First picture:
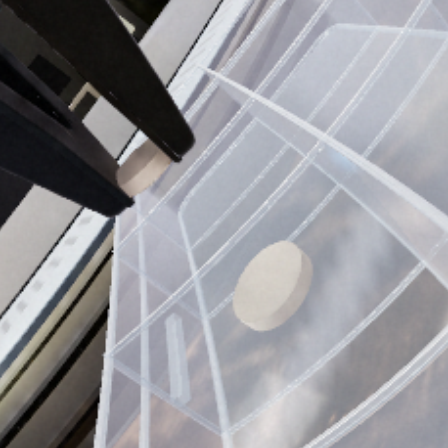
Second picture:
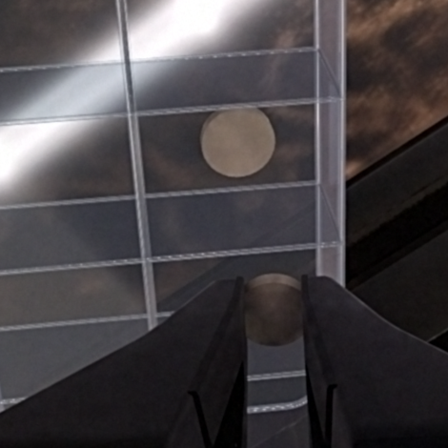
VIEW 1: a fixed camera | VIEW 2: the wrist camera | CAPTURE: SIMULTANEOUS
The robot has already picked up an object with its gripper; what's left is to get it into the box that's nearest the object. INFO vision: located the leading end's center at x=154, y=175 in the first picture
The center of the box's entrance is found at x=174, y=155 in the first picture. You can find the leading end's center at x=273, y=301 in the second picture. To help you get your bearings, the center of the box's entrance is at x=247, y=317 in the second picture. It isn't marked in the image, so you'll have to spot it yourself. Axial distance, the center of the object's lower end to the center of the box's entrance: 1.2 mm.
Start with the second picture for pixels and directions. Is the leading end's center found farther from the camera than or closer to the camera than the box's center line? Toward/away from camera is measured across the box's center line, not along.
Closer
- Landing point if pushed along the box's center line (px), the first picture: x=159, y=180
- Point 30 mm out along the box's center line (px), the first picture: x=31, y=41
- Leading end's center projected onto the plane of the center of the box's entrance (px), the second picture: x=272, y=296
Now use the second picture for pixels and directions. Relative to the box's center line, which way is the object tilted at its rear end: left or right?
Left
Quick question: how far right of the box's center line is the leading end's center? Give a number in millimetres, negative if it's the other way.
4.6
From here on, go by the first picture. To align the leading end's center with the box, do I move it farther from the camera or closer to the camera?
Farther
